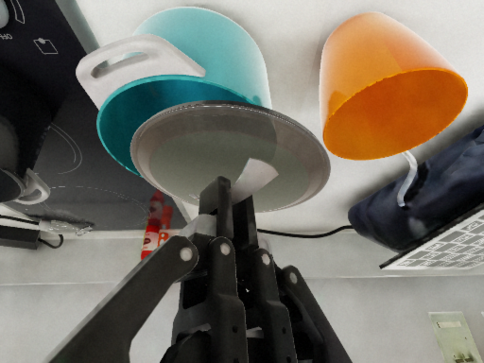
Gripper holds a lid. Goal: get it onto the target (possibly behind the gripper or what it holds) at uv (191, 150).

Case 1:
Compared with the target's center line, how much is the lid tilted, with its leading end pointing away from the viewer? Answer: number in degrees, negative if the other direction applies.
-2
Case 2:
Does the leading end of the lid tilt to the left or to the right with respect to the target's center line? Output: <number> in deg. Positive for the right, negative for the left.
6
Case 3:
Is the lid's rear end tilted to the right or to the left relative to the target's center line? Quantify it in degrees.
Left, 6°
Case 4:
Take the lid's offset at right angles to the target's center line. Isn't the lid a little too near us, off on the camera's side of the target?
Yes
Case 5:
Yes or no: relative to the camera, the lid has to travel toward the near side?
No
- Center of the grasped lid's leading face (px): (231, 170)
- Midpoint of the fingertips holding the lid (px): (225, 190)
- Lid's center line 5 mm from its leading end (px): (230, 177)
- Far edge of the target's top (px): (194, 189)
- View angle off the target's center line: 54°
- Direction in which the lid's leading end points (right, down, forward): [0.09, -0.87, 0.48]
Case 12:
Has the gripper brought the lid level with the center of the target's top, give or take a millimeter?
No
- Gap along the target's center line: 20.7 mm
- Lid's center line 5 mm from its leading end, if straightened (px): (231, 177)
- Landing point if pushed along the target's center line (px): (231, 143)
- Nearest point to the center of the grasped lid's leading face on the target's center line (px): (189, 177)
